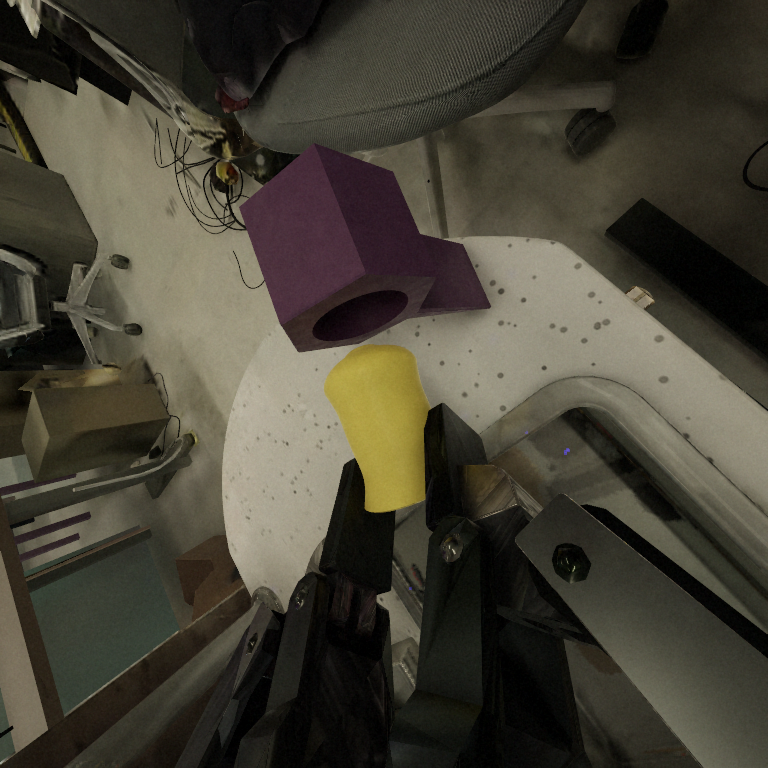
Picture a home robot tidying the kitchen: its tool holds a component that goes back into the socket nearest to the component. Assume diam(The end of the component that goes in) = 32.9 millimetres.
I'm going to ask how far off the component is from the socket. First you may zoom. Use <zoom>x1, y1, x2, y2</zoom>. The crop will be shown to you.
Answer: <zoom>190, 170, 510, 490</zoom>
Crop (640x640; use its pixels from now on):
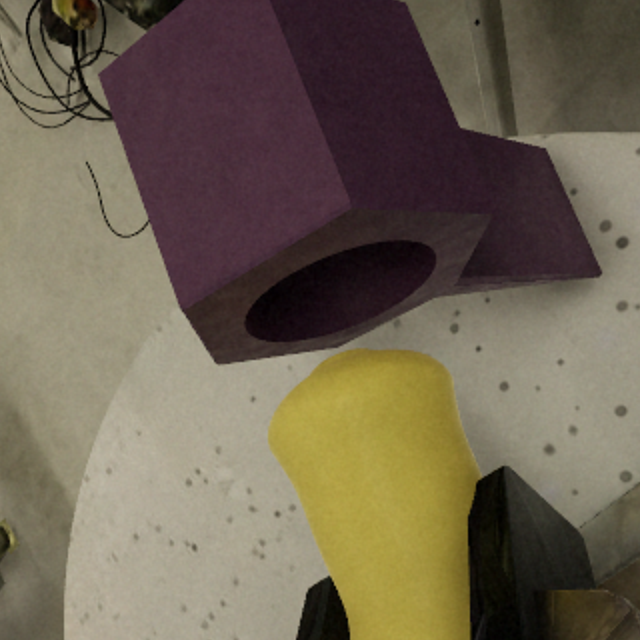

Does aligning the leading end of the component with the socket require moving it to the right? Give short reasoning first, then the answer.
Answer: Leading end at [340, 357], socket at [342, 297]
Gap along the axis ≈ 9.8 mm
Pushed straight in, it lands at [320, 306]
Its miss has a component of 24.3 px to the left
Scale that way ≈ 5.75 px/mm
Offset = 24.3 / 5.75 = 4.2 mm
Answer: Yes
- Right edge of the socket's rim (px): [436, 261]
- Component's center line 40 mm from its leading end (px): [427, 579]
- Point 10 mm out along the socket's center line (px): [363, 349]
